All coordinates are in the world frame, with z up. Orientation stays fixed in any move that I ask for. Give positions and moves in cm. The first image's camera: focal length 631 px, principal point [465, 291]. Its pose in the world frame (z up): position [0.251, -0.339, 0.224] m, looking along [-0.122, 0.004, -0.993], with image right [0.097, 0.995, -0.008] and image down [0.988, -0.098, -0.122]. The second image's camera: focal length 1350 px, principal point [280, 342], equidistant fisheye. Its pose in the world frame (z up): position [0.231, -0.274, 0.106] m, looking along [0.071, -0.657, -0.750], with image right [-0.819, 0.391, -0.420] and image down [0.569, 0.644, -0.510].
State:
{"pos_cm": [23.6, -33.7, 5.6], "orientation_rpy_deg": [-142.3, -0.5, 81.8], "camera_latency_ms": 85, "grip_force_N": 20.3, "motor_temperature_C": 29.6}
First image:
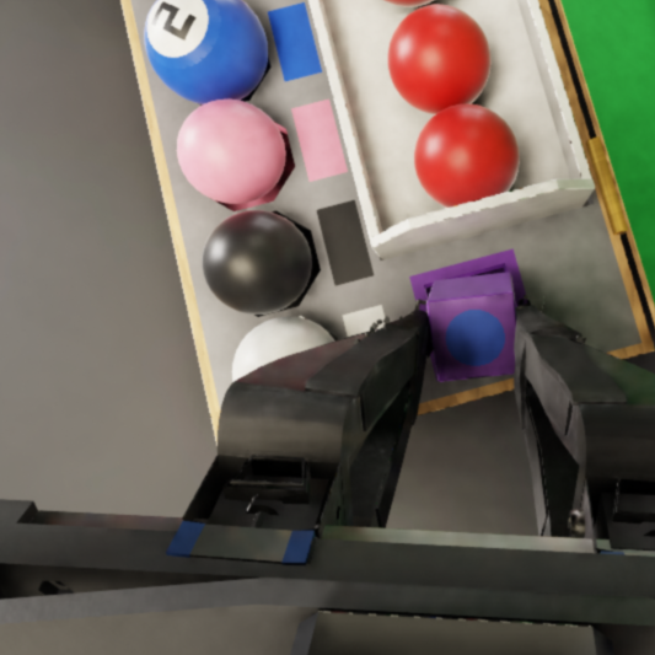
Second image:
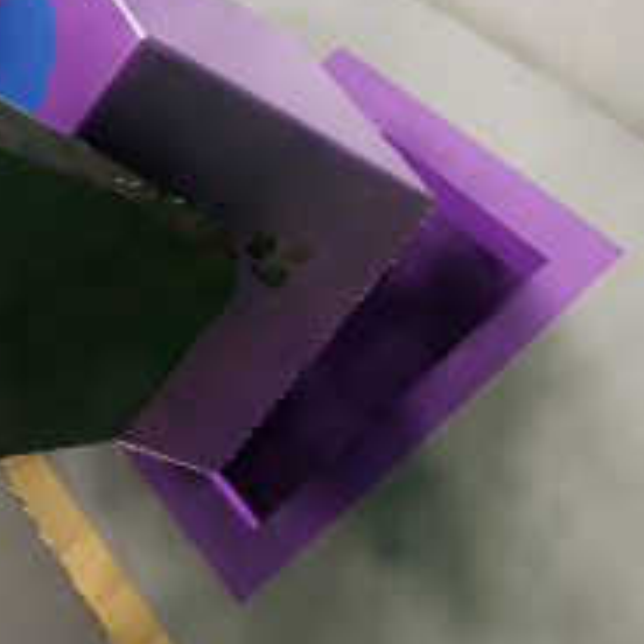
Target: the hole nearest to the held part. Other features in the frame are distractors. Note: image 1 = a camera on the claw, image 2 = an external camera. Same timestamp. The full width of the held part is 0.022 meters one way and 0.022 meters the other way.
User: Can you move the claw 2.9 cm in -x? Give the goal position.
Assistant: [20.7, -33.7, 5.6]

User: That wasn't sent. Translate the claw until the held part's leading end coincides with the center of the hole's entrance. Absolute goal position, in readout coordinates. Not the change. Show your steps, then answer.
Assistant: Now at [23.6, -33.7, 5.6]
Move by [0.0, 0.0, -0.6]
x: 23.6 + 0.0 = 23.6
y: -33.7 + 0.0 = -33.7
z: 5.6 - 0.6 = 5.0
Final answer: [23.6, -33.7, 5.0]

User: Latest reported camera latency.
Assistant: 85 ms
